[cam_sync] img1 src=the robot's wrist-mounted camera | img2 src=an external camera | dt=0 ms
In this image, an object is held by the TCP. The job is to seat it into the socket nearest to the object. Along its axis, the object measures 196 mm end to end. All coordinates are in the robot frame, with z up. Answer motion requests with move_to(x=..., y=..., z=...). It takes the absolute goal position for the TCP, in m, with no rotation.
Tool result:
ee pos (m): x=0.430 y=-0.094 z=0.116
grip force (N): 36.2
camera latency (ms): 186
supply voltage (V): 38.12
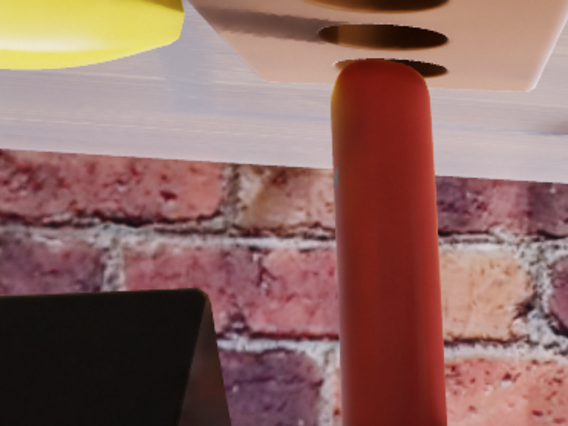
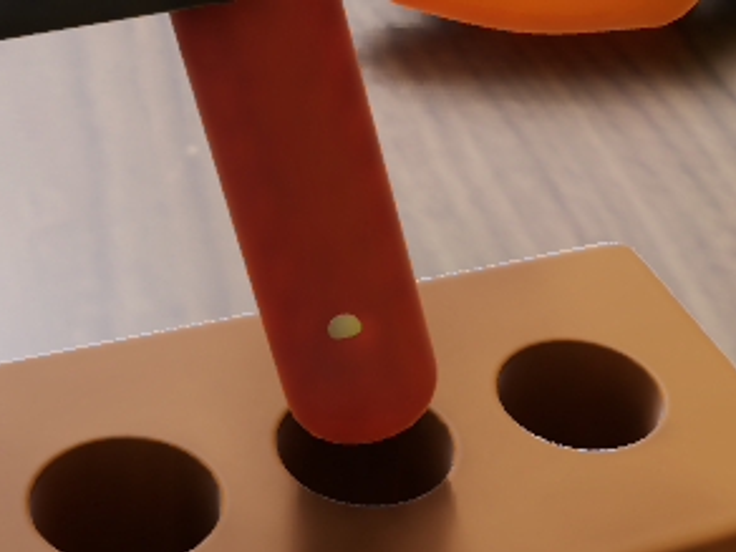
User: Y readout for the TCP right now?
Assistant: -0.094 m

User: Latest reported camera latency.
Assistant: 186 ms
